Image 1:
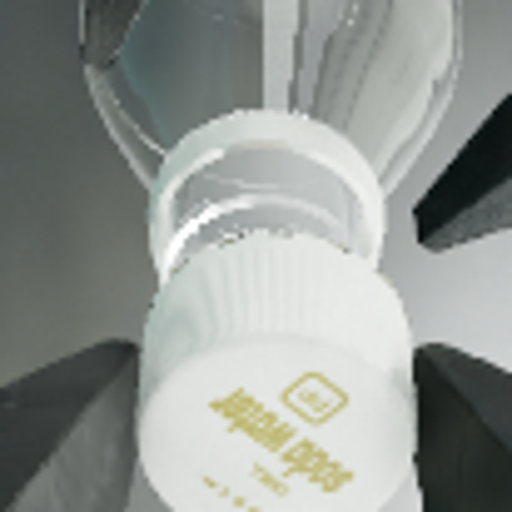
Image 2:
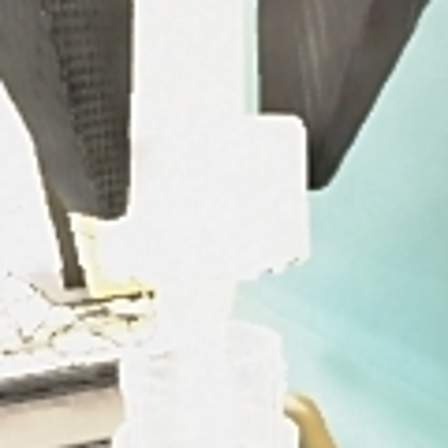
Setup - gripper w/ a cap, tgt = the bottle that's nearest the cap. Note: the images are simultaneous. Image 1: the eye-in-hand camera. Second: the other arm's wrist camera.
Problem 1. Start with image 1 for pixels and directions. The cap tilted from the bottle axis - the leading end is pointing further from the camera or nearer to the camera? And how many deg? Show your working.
If it were straight, the cap would be seen about 35° from end-on
It's seen about 36° from end-on
Its rear end leans 36 - 35 = 1° further from the camera, so its leading end points nearer to the camera
Answer: nearer, 1 deg
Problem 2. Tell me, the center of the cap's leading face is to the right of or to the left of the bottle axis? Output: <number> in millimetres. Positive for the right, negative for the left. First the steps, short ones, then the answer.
Leading end at x=277, y=342, bottle at x=263, y=307
Gap along the axis ≈ 13.6 mm
Pushed straight on, it lands at x=278, y=278
Its miss has a component of 13.6 px to the right
Scale that way ≈ 8.16 px/mm
Offset = 13.6 / 8.16 = 1.7 mm
Answer: 1.7
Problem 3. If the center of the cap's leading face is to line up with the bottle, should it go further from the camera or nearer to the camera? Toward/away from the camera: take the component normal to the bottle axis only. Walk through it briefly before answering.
Image 1: leading end at x=277, y=342, bottle at x=263, y=307
Image 2: leading end at x=203, y=260, bottle at x=201, y=342
Let g be the gap along the axis, d the offset away from image 1's camera, and s the offset to the right in image 1
s ≈ 1.7 mm
In image 1 it looks 3.9 mm out along the axis: 0.55 g + 0.83 d - 0.01 s = 3.9
In image 2 it looks 11.7 mm out along the axis: 0.96 g + 0.25 d - 0.15 s = 11.7
Solving: g = 13.6 mm, d = -4.3 mm
Answer: further
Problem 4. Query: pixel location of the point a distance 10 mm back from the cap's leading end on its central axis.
x=277, y=397
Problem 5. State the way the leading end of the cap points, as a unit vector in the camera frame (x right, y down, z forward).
[-0.05, -0.55, 0.83]
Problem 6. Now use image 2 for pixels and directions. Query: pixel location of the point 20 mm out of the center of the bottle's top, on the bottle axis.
x=195, y=211
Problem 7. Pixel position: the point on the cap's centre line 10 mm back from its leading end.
x=198, y=189
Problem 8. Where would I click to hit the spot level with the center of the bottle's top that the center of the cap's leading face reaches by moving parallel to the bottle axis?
x=207, y=351
